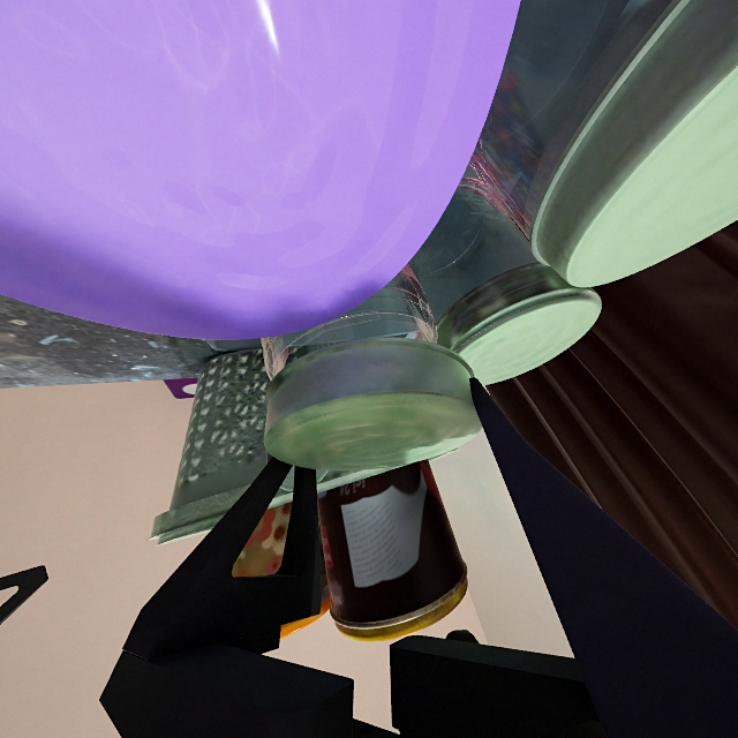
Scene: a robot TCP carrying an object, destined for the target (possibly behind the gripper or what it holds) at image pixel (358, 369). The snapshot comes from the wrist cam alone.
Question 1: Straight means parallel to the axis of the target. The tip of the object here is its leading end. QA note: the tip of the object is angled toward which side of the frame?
Right

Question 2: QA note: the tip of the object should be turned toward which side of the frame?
Left

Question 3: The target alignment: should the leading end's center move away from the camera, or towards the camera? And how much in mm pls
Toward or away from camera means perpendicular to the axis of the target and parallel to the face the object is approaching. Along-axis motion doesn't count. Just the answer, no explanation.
Away, 0.5 mm

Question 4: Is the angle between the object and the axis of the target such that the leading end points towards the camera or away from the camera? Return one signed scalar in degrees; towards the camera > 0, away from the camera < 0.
-11
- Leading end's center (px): (372, 406)
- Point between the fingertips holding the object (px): (374, 414)
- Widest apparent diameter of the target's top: 174 px
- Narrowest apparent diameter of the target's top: 78 px
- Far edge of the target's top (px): (366, 394)
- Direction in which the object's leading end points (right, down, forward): [-0.10, -0.80, 0.59]
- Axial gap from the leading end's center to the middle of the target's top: 22.2 mm
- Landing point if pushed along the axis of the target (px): (361, 367)
